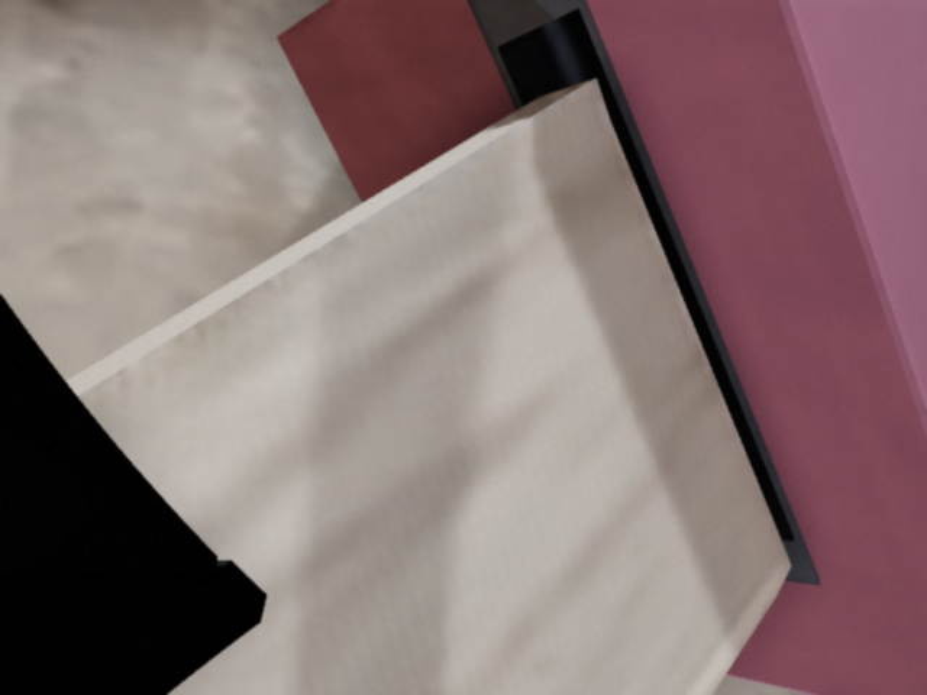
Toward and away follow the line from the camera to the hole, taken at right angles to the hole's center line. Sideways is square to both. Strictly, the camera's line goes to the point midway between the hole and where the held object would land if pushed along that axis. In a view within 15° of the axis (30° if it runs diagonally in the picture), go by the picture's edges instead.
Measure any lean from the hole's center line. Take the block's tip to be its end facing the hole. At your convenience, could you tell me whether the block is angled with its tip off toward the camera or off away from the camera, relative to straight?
Toward
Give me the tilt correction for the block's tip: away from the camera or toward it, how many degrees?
Away from the camera, 3°
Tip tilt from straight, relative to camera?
3° toward the camera.
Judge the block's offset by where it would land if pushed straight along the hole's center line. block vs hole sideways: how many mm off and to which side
4 mm, right
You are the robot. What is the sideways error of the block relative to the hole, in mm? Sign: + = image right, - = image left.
+4 mm
